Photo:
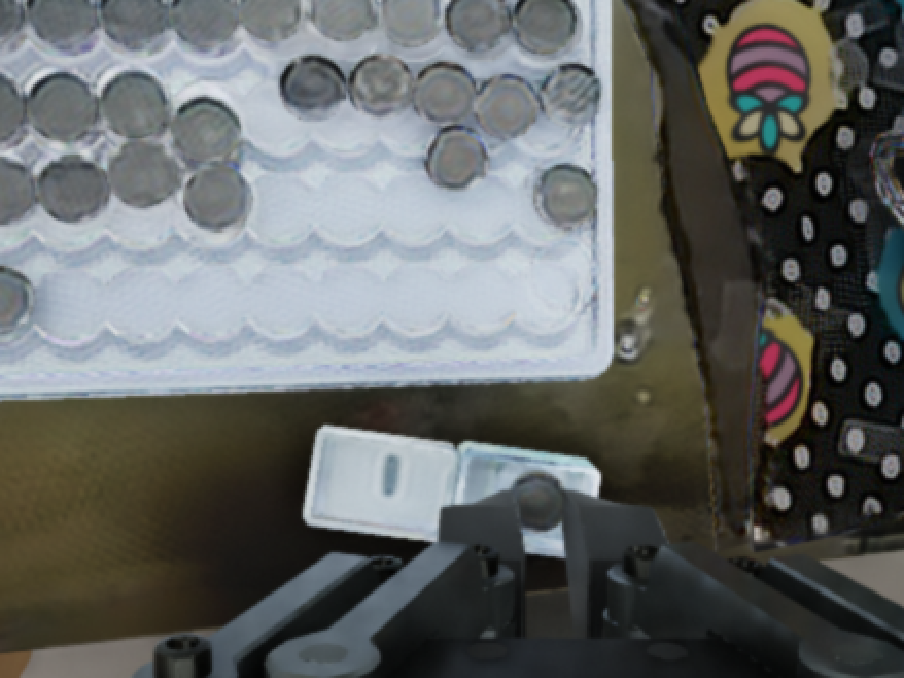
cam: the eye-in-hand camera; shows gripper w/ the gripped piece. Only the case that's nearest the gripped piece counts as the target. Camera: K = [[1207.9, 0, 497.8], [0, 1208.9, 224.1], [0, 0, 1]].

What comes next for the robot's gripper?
Tilt the gripped piece's rear end 8° to the right and 4° toward the top of the picture, pivoting on its leading end. Shift the gripped piece 1.5 mm to the left and 2.0 mm toward the bottom of the picture. Then slide it straight in.
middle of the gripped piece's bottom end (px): (536, 498)
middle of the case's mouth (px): (525, 505)
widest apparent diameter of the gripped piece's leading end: 61 px
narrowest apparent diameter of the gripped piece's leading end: 59 px
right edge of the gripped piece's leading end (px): (567, 498)
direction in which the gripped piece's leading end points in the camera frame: [-0.02, -0.09, 1.00]
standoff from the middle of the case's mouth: 2.9 mm
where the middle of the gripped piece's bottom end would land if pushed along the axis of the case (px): (533, 494)
